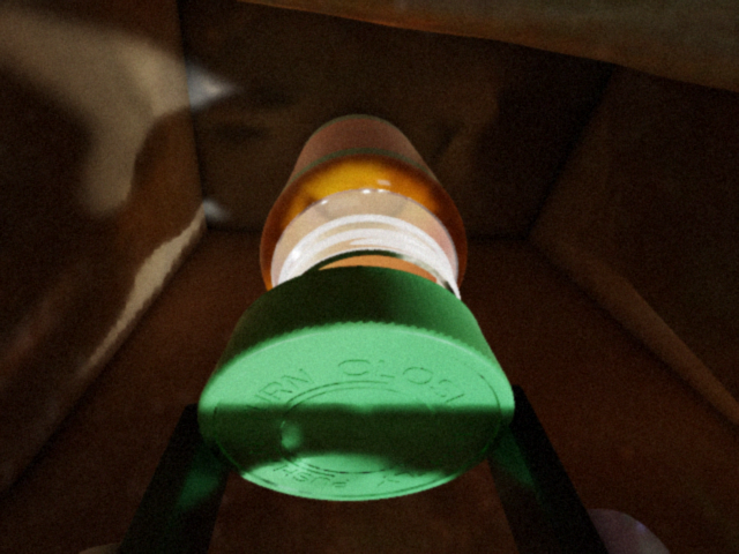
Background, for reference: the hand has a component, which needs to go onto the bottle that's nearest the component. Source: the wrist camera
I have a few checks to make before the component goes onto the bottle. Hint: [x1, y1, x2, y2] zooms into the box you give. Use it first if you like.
[120, 50, 540, 470]
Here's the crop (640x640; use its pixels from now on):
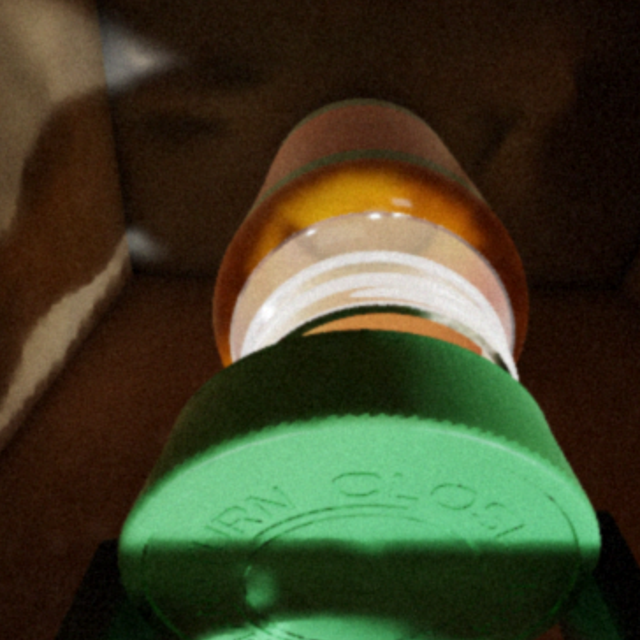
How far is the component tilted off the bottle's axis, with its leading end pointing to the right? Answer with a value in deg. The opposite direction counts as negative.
1
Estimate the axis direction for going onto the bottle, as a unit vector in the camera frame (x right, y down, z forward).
[-0.05, -0.56, 0.82]
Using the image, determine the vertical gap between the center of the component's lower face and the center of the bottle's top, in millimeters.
18
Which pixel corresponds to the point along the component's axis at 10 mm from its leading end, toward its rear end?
(363, 536)
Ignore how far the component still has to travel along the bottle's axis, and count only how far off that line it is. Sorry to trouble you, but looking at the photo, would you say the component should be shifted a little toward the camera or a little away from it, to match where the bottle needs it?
away
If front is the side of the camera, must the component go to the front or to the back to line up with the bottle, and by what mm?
To the back, 3 mm.
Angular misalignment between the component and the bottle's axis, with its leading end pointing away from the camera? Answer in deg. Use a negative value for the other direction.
0
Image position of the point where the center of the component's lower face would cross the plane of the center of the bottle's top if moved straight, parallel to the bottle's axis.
(361, 420)
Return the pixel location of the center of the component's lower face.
(363, 487)
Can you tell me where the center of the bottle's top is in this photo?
(381, 429)
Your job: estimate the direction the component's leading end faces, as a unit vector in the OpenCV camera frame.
[-0.04, -0.57, 0.82]
